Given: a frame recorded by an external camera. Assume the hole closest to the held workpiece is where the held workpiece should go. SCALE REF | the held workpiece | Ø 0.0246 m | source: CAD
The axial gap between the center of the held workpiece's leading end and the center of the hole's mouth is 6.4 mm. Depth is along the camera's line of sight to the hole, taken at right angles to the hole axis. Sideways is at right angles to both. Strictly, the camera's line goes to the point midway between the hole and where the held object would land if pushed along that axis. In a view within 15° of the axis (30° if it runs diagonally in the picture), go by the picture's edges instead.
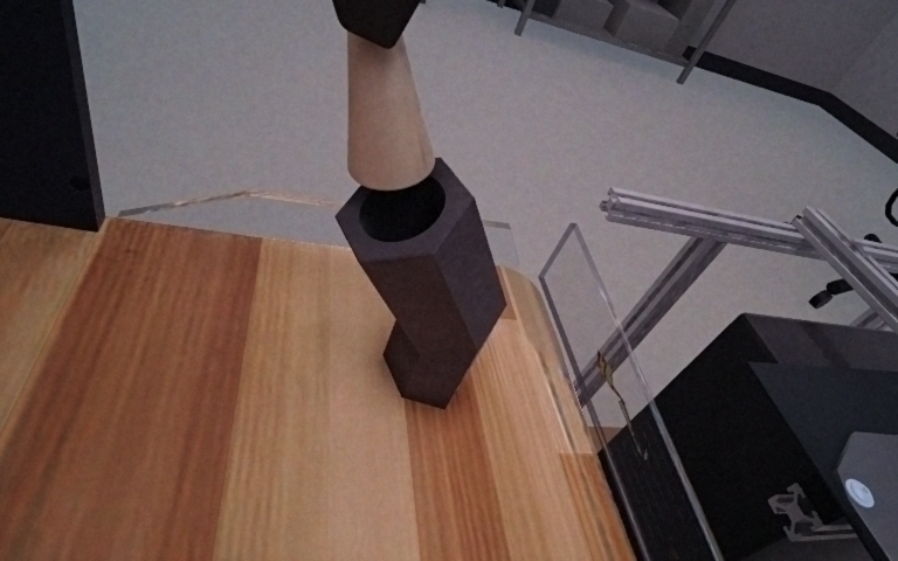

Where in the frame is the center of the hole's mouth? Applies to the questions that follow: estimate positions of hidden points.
[401, 206]
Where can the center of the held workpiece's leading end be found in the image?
[391, 163]
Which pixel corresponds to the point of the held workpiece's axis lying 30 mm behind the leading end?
[378, 60]
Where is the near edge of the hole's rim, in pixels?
[415, 236]
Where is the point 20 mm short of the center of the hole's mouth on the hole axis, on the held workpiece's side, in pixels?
[376, 152]
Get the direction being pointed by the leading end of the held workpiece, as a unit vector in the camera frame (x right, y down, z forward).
[0.02, 0.65, 0.76]
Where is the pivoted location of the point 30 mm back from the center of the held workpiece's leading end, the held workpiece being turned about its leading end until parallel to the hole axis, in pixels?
[349, 71]
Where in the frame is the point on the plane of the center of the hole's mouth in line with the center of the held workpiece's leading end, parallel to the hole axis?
[398, 179]
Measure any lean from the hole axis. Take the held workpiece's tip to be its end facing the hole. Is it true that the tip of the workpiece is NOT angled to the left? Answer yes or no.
no
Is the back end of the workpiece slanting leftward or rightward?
It slants rightward.
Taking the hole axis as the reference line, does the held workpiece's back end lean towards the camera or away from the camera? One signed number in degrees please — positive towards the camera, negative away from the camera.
-1
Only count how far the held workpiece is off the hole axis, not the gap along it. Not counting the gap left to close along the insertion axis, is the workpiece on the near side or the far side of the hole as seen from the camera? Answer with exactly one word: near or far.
far
